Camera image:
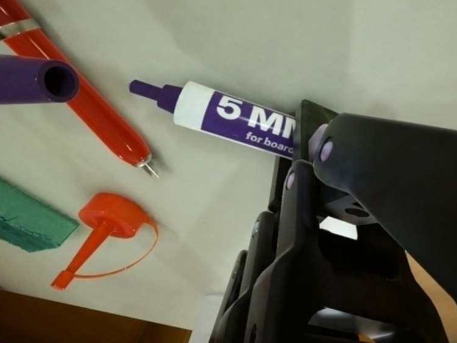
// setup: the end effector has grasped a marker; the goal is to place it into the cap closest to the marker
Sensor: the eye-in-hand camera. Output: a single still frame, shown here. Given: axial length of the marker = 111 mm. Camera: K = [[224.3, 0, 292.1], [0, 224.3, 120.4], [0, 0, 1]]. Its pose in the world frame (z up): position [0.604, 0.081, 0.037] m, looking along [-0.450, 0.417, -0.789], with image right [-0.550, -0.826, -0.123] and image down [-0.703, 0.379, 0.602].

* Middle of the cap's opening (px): [60, 81]
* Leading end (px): [127, 84]
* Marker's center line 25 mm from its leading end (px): [198, 107]
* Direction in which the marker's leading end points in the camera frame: [-0.92, -0.32, -0.24]
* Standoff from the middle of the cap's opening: 27.0 mm
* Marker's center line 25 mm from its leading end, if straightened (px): [198, 86]
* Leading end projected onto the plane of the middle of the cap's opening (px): [50, 81]
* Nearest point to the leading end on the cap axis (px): [134, 84]

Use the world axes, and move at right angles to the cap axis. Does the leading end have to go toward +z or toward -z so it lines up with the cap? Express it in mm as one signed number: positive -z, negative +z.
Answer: 3.1

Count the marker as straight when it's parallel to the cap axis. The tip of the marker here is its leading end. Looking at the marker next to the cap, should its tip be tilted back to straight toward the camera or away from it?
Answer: Its tip should be tilted back away from the camera.

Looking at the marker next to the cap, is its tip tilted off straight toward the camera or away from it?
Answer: Its tip is tilted off toward the camera.

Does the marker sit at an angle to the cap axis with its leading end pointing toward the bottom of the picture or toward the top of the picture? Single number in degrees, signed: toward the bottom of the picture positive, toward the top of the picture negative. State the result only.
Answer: -18.1

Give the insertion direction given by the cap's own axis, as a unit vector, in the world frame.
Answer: [0.58, 0.80, 0.11]

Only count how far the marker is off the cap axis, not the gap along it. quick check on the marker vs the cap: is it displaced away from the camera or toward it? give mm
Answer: toward the camera, 3.7 mm

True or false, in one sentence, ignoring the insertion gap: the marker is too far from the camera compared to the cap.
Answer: False, it is not too far from the camera.
